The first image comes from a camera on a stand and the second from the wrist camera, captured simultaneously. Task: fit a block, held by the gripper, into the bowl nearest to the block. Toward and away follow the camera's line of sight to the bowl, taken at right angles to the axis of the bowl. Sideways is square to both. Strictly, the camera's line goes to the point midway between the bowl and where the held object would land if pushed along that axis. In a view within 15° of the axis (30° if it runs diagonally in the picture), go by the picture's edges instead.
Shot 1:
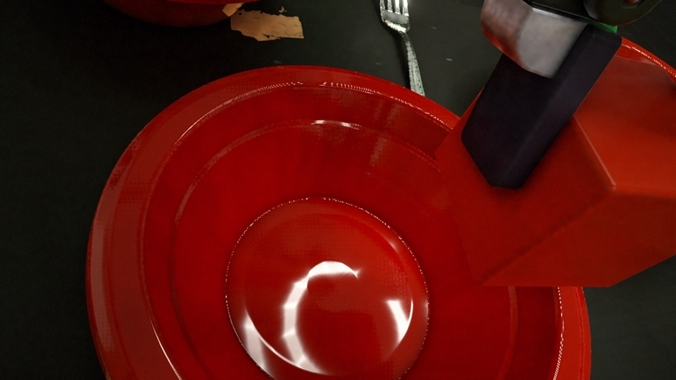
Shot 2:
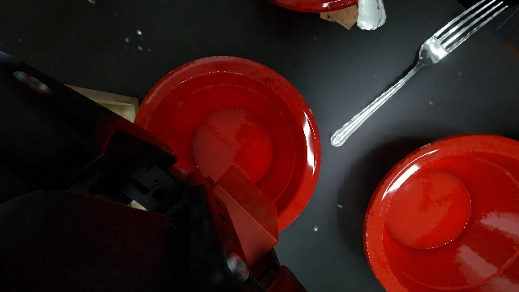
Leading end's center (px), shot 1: (517, 217)
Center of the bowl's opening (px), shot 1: (373, 231)
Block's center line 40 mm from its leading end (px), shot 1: (623, 130)
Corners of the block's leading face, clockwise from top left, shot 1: (432, 152), (548, 166), (609, 288), (473, 287)
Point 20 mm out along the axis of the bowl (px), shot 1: (396, 200)
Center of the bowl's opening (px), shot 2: (222, 157)
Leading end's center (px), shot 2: (234, 205)
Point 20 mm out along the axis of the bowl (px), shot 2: (216, 161)
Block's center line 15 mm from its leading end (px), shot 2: (230, 214)
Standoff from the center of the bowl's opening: 31.0 mm
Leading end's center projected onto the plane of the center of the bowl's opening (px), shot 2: (240, 191)
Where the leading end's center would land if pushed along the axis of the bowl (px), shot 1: (463, 261)
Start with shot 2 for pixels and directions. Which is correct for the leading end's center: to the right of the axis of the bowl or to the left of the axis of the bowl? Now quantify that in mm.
Right, 16.5 mm
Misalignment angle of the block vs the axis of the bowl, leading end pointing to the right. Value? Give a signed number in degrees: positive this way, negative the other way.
+0.1
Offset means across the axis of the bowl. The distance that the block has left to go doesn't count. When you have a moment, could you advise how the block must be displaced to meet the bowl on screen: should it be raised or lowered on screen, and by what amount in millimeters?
Raised, 31.3 mm
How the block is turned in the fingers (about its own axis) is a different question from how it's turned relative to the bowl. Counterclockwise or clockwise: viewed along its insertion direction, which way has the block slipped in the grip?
It has slipped counterclockwise in the grip.
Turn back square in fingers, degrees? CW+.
+3.0°
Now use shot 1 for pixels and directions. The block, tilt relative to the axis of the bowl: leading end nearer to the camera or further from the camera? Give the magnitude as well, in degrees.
Further, 0.1°
